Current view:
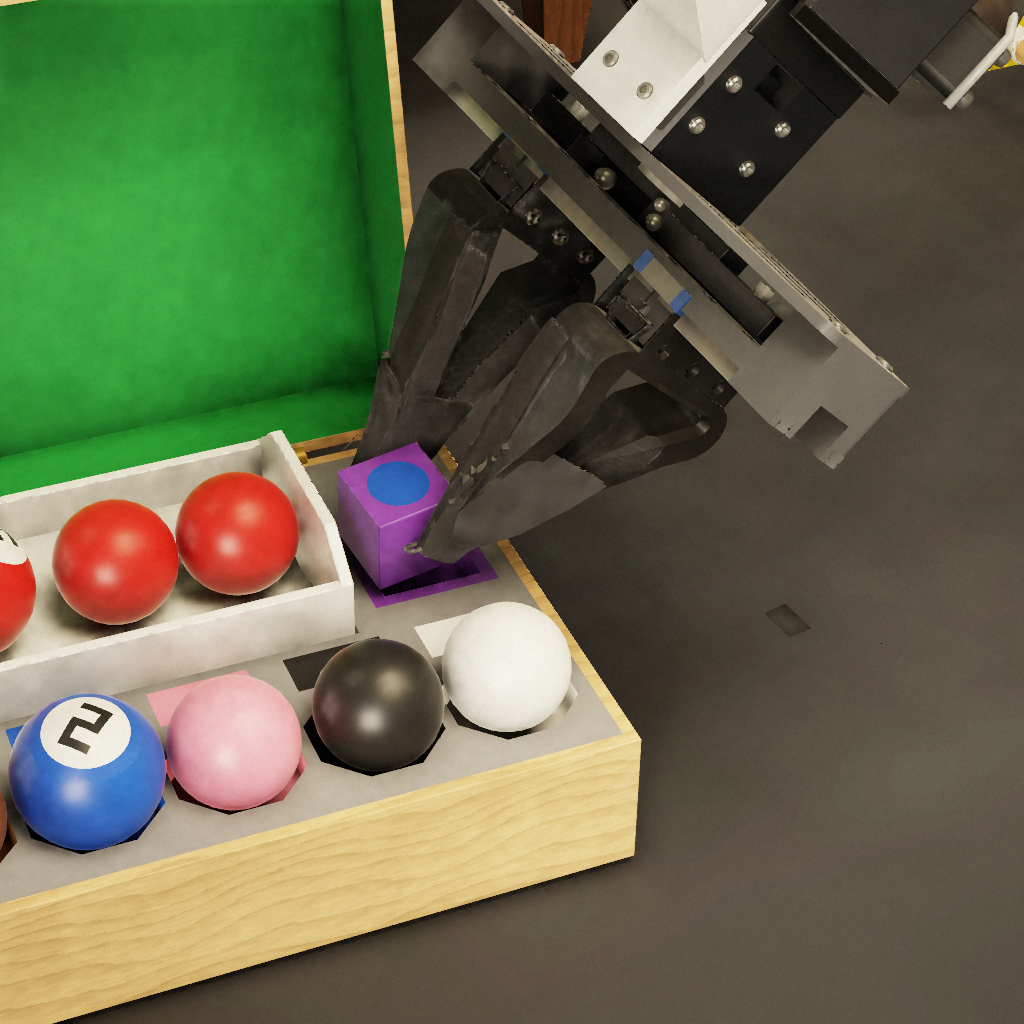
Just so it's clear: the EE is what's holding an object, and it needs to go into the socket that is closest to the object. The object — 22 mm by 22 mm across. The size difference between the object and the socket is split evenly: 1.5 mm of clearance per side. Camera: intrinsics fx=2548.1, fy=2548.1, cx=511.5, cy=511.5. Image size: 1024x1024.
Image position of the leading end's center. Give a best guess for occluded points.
(398, 546)
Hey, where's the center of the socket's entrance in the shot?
(414, 555)
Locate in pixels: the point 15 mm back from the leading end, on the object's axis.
(398, 503)
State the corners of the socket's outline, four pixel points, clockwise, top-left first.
(350, 536), (444, 515), (480, 574), (384, 596)
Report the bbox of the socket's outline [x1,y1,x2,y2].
[350, 515, 480, 596]
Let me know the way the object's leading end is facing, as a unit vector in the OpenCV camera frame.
[-0.03, 0.70, 0.71]
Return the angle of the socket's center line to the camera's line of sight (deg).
52
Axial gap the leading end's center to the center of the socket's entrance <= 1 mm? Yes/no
no
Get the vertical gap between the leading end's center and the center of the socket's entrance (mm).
4.8
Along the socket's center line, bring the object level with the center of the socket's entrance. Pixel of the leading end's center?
(398, 562)
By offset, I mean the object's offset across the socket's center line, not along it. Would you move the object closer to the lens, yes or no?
No
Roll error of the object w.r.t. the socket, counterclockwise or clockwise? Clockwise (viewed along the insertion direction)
counterclockwise
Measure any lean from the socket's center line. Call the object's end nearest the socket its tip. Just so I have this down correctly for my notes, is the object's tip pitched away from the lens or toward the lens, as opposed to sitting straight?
Away
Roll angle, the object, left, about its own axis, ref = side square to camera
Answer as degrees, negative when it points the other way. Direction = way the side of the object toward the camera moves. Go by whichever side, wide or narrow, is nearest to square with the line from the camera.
-29
